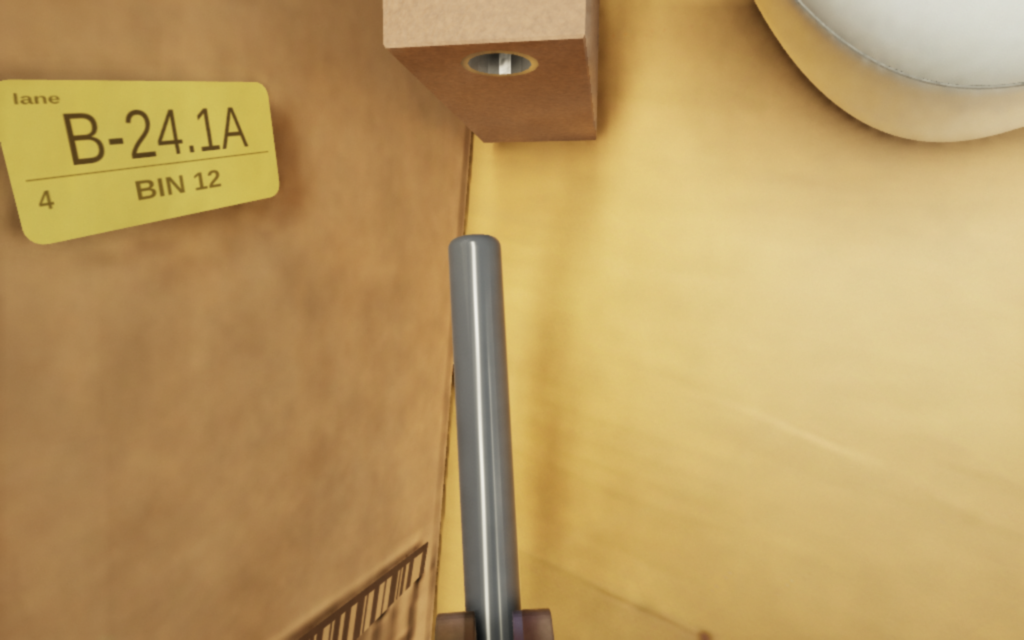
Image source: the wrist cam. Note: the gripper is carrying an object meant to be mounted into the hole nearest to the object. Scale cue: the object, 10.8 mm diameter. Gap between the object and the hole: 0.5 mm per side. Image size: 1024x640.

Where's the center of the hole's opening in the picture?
[499, 64]

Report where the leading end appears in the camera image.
[474, 238]

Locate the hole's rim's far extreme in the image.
[498, 74]

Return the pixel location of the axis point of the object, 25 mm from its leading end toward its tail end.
[480, 359]

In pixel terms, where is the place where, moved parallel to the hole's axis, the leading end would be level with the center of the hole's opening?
[474, 75]

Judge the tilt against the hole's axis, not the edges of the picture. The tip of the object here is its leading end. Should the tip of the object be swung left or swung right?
It should be swung right.

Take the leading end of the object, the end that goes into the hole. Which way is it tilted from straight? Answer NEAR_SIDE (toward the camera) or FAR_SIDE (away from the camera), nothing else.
FAR_SIDE

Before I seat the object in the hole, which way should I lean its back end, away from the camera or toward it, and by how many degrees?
Away from the camera, by 11 degrees.

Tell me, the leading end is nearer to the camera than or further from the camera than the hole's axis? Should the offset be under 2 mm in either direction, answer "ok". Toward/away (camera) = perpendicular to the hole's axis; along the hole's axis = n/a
Further

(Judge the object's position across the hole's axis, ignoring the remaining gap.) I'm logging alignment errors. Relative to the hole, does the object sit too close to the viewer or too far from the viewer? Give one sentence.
It sits too far from the viewer.

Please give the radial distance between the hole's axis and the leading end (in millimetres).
8.3
